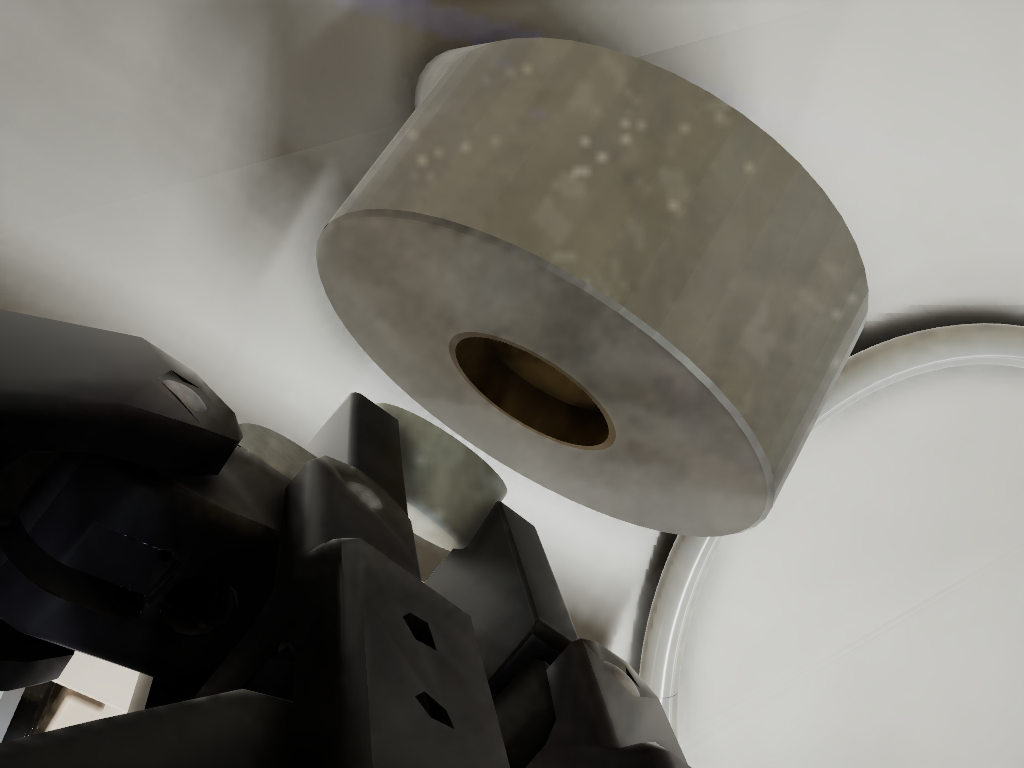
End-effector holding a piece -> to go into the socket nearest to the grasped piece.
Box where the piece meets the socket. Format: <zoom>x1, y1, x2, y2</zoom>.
<zoom>280, 140, 690, 550</zoom>
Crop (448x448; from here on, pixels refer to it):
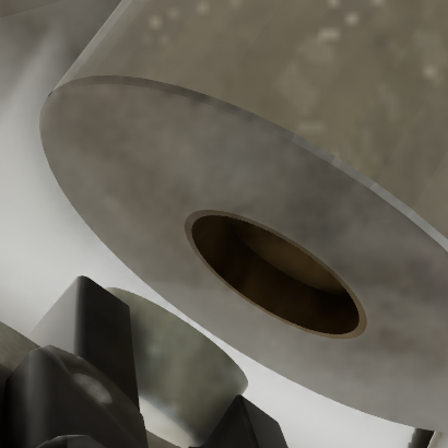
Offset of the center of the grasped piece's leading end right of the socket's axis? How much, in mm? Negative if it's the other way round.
-6.3
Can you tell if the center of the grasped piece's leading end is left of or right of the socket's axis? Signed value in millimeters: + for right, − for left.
-6.3
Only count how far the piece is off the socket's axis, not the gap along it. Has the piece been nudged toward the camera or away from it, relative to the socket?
Away from it
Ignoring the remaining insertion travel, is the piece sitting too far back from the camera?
Yes.
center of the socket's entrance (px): (273, 276)
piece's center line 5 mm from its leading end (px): (152, 371)
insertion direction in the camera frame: [0.51, -0.79, 0.36]
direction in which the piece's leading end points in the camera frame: [0.53, -0.80, 0.30]
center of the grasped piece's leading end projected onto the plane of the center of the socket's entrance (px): (229, 254)
